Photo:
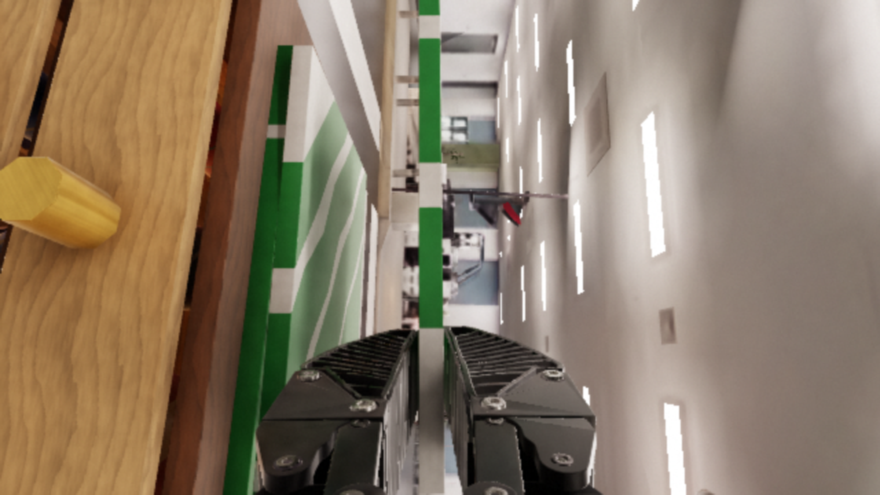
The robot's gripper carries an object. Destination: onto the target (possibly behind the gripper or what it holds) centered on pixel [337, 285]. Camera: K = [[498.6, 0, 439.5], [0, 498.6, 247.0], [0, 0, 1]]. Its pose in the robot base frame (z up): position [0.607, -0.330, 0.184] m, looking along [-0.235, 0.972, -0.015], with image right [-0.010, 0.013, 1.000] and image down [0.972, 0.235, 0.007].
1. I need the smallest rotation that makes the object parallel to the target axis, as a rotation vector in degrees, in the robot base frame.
[1, 1, 0]
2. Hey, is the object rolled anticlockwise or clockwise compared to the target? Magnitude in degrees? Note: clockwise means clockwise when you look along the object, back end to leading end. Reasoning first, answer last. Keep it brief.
Across its leading end, its midline runs from x=423, y=90 to x=424, y=449
Matched to the target, that would run from x=424, y=93 to x=424, y=451
So it's rolled about 2° anticlockwise
Final answer: 2° anticlockwise
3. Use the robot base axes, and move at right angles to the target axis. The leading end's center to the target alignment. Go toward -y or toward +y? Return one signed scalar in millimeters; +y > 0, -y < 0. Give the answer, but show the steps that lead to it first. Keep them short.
Move toward the bottom of the picture ≈ 12.3 mm, along [0.98, 0.19, 0.00]
Move away from the viewer ≈ 8.5 mm, along [-0.19, 0.98, 0.00]
y: 12.3 × 0.19 + 8.5 × 0.98 = 10.7 mm
Final answer: 10.7
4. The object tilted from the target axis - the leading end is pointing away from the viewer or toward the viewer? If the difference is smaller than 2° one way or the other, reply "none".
none
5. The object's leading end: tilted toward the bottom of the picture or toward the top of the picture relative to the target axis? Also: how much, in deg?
1° down
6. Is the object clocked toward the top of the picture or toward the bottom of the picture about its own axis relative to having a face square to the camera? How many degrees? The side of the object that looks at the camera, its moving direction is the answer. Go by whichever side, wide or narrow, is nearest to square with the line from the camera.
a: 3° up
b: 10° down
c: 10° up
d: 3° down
c
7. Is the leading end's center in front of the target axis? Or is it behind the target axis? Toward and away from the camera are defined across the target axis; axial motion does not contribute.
In front
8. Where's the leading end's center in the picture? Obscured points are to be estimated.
x=424, y=257
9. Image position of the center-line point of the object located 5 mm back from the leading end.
x=436, y=257
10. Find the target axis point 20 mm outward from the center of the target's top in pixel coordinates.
x=383, y=286
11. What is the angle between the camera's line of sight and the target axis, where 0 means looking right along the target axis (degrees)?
78
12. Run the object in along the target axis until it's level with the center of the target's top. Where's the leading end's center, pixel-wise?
x=333, y=256
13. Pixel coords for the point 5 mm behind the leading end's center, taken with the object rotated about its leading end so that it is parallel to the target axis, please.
x=436, y=257
